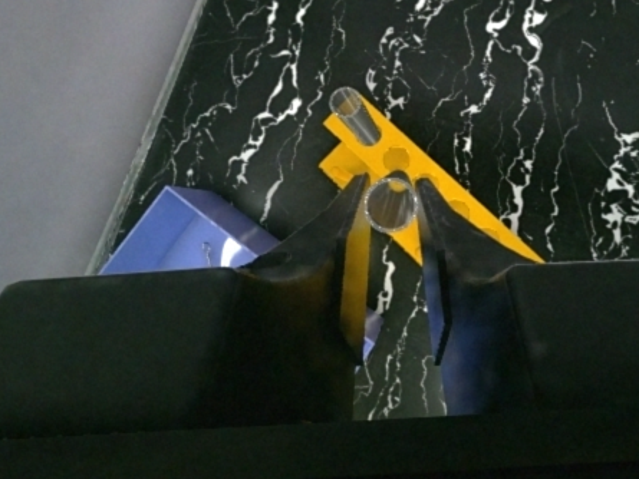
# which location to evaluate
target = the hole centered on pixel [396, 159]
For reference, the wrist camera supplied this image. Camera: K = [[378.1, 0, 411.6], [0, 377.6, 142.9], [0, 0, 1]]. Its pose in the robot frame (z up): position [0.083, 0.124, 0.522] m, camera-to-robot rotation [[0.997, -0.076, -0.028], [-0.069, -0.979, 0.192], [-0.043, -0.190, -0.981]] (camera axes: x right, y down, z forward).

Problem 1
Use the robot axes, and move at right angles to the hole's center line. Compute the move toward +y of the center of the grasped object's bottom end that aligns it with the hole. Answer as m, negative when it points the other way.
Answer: 0.018

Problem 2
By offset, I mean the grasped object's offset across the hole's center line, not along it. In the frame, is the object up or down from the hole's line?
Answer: It's down from the line in the frame.

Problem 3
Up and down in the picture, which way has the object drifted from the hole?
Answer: Down

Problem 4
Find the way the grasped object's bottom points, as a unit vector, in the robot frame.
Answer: [-0.05, 0.14, -0.99]

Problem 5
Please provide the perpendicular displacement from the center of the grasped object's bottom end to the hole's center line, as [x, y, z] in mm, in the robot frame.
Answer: [-0.7, 18.1, 0.0]

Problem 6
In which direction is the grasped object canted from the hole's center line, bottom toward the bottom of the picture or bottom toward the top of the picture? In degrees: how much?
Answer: 8° up

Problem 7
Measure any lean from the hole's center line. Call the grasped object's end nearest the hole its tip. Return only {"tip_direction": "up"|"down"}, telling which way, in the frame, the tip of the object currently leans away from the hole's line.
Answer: {"tip_direction": "up"}

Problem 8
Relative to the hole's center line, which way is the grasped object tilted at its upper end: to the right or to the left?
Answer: Right

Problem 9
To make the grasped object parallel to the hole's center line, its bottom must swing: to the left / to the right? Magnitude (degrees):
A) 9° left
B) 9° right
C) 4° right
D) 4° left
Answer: C
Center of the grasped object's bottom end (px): [398, 180]
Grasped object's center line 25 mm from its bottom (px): [398, 182]
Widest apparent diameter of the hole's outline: 27 px
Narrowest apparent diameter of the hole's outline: 26 px

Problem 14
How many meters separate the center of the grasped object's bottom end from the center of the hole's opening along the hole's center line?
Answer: Unclear from nearly end-on: about 0.000 to 0.026 m. A look from the side would settle it.
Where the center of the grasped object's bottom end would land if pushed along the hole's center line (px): [398, 181]
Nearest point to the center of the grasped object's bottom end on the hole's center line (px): [396, 158]
